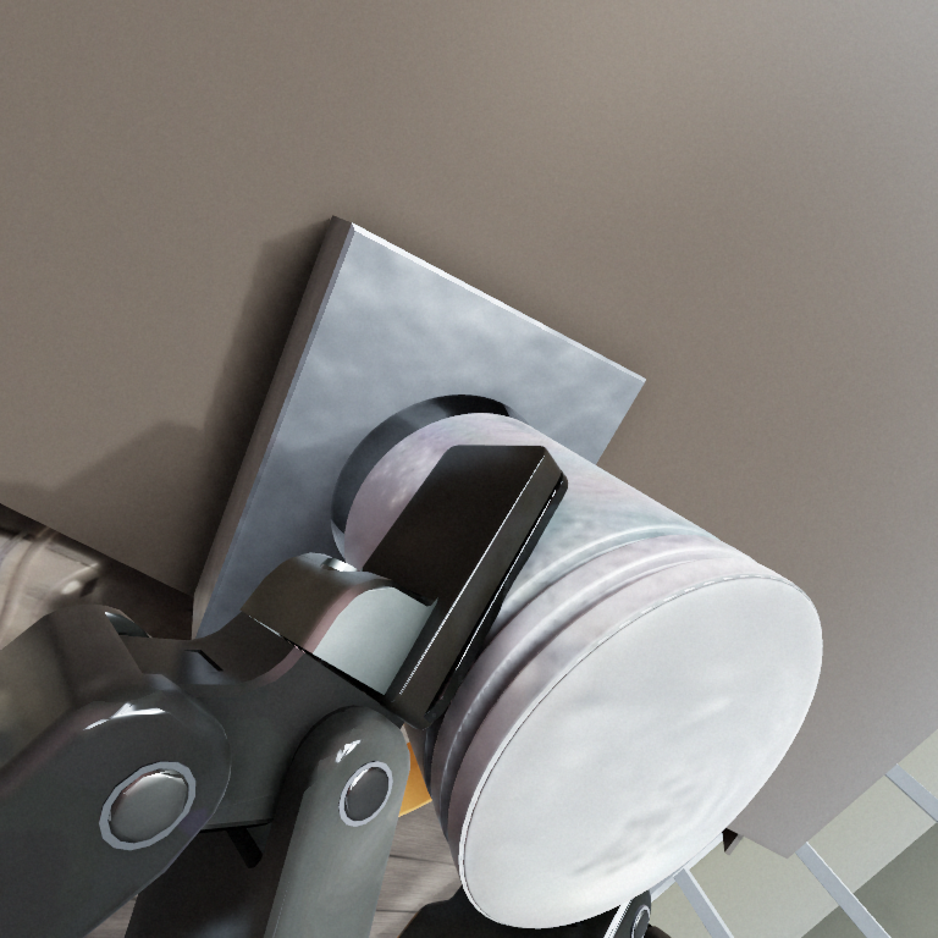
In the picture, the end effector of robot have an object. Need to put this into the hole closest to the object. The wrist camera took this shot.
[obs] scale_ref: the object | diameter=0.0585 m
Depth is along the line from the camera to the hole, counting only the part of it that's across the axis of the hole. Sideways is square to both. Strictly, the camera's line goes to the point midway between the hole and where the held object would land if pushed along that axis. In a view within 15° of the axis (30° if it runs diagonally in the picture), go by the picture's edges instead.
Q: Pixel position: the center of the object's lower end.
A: (465,529)
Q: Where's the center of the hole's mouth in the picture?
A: (446,501)
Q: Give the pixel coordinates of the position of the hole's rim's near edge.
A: (388,417)
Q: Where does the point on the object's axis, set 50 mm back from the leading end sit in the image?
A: (586,673)
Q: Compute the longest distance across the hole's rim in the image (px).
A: 229 px
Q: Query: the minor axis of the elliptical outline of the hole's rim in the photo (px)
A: 179 px
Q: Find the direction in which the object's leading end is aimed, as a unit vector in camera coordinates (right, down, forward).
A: [-0.40, -0.37, 0.84]
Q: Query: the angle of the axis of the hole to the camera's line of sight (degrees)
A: 39 deg
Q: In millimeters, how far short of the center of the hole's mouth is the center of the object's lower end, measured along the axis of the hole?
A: 13.4 mm
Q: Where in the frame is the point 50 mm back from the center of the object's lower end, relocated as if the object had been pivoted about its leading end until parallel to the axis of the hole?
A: (580,697)
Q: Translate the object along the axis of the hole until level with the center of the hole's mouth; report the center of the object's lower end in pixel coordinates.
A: (446,500)
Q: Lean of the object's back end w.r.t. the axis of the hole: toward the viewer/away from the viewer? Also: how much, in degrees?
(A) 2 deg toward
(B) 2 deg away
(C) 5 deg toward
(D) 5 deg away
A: C
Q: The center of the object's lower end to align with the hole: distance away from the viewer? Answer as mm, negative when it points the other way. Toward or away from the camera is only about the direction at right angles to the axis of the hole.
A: 0.3
